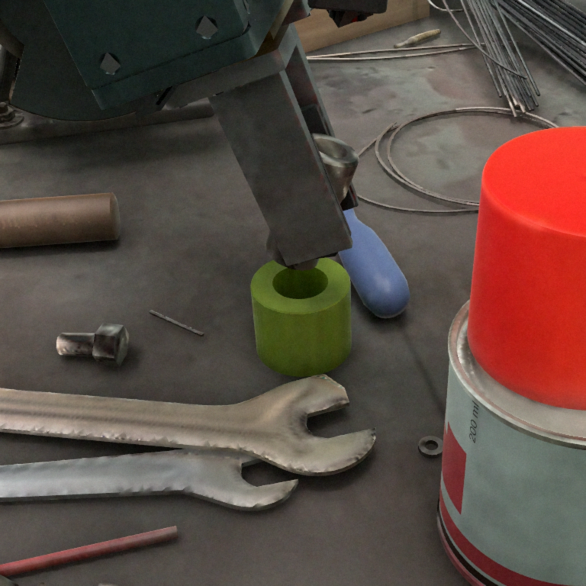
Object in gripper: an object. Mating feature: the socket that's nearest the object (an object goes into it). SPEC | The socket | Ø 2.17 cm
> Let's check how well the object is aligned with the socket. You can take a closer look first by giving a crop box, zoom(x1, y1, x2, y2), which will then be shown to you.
zoom(100, 80, 430, 410)
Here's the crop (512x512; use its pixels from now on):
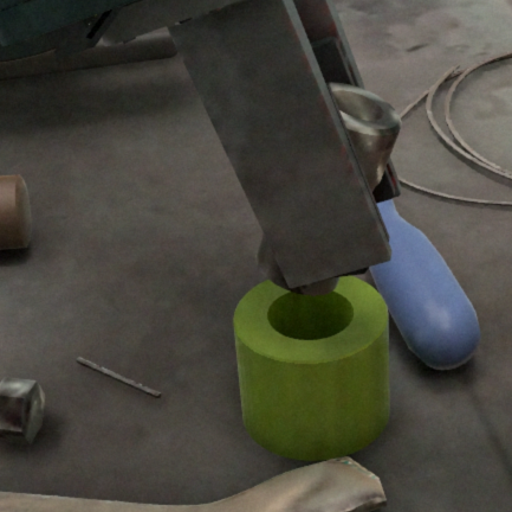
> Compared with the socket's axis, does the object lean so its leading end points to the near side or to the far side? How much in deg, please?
near side, 2 deg
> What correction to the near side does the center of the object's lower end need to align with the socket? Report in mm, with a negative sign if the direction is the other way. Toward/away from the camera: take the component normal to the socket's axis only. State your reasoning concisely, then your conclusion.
Leading end at [296, 269], socket at [310, 313]
Gap along the axis ≈ 19.9 mm
Pushed straight in, it lands at [300, 336]
Its miss has a component of 22.5 px to the near side
Scale that way ≈ 2.44 px/mm
Offset = 22.5 / 2.44 = 9.2 mm
=> -9.2
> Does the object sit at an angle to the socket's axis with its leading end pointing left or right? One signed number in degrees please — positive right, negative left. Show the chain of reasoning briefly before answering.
Leading end at [296, 269]
30 mm back along its center line: [337, 160]
If it were straight, that would be at [289, 158]
The difference has a component of 47.3 px right
At about 4.48 px/mm, that's 47.3 / 4.48 = 10.6 mm
Its tail end leans asin(10.6 / 30) = 21° that way, so its leading end points left
=> -21
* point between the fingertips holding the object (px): [346, 233]
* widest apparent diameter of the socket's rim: 87 px
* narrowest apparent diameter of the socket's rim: 52 px
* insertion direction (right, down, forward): [0.05, 0.80, 0.60]
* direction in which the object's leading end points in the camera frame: [-0.30, 0.78, 0.54]
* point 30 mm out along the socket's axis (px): [304, 211]
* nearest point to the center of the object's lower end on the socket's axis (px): [306, 246]
